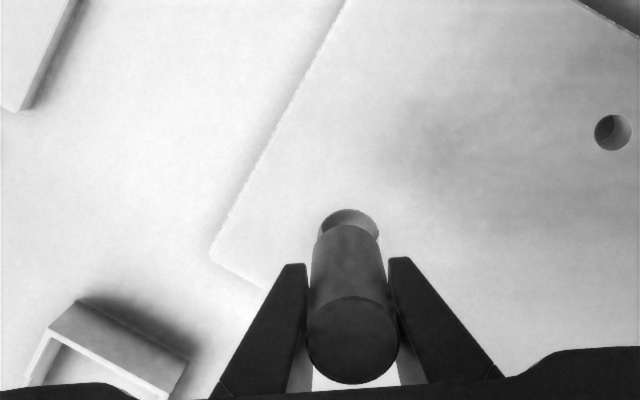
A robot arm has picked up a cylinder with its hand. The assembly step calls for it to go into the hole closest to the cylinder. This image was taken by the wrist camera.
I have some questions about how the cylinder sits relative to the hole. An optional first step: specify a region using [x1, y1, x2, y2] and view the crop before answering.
[230, 150, 480, 400]
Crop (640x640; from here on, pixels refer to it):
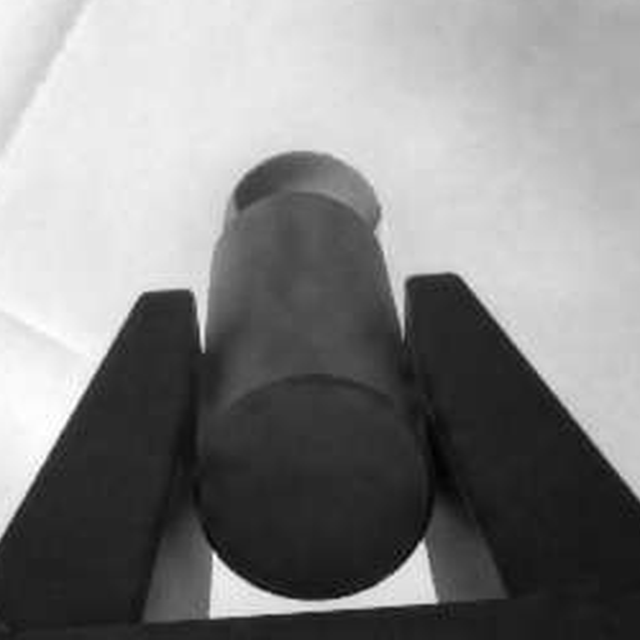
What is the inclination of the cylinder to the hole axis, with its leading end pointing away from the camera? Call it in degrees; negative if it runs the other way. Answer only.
1.3
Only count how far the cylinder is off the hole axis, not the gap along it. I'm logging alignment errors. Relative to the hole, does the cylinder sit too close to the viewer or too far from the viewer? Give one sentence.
It sits too close to the viewer.
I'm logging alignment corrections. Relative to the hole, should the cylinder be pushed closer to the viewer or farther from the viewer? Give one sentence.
It should be pushed farther from the viewer.
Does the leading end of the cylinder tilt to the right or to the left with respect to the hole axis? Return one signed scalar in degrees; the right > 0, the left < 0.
-3.6
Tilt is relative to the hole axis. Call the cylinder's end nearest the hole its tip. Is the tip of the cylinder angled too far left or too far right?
Too far left
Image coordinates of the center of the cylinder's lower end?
(297, 275)
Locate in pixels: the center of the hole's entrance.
(304, 229)
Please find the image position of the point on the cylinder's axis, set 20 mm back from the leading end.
(303, 347)
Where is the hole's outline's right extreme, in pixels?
(384, 240)
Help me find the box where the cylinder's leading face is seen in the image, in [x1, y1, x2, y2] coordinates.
[210, 190, 385, 358]
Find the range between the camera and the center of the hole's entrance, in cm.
19.9 cm
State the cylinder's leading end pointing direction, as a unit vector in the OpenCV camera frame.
[0.01, -0.22, 0.98]
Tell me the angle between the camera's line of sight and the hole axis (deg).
16.5
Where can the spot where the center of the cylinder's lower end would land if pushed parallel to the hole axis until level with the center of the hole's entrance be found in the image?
(308, 200)
